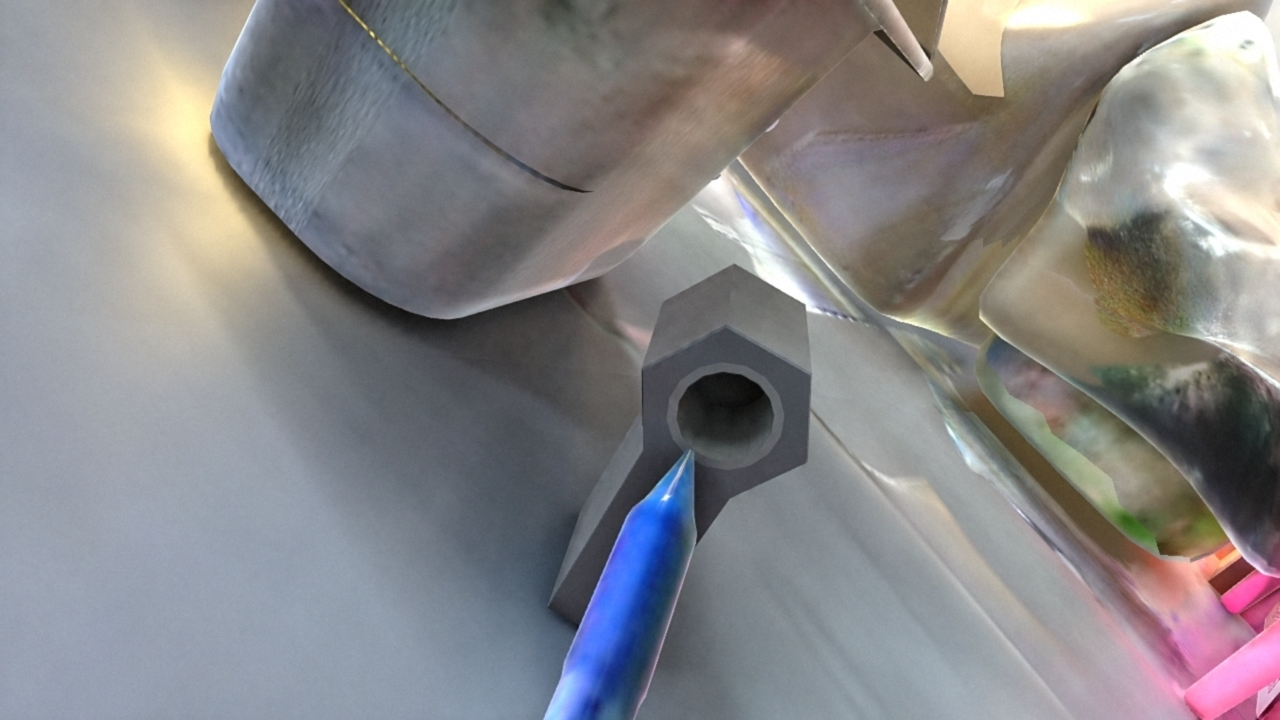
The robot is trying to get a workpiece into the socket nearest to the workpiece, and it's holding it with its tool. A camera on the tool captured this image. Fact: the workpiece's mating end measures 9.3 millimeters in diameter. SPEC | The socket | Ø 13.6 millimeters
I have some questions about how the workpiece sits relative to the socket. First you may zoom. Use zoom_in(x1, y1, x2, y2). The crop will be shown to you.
zoom_in(500, 280, 840, 620)
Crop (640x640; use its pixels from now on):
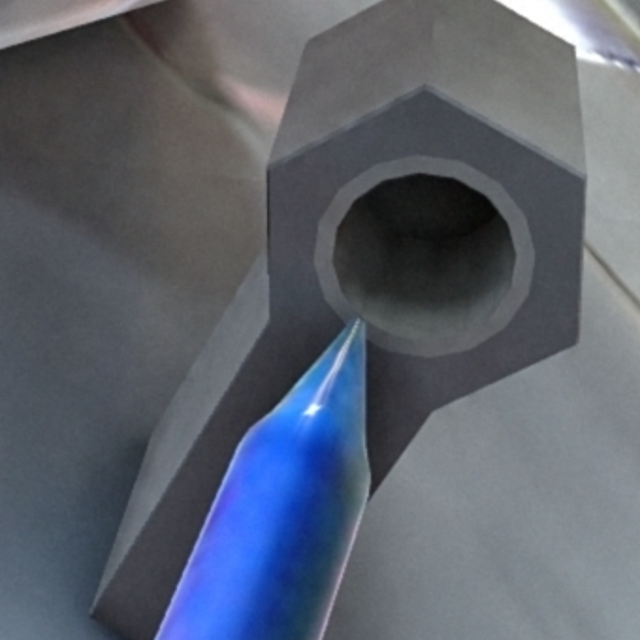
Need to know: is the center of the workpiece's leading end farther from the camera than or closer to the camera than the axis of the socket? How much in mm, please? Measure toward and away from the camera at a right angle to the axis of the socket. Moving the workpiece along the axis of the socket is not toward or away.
farther, 6 mm
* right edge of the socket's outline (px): (515,271)
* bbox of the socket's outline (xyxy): [332, 172, 516, 341]
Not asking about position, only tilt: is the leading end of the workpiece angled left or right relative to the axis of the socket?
right
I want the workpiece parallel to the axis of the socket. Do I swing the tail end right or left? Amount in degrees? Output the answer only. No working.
right, 6 degrees
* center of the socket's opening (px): (423,258)
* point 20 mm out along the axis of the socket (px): (410,381)
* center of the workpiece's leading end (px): (358,324)
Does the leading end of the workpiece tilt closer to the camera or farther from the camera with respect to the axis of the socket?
closer
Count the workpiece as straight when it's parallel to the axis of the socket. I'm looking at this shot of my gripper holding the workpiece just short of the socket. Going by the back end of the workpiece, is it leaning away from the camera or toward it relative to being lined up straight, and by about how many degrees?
Away from the camera, 9°
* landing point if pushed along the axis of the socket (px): (359,317)
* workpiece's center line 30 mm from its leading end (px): (262,589)
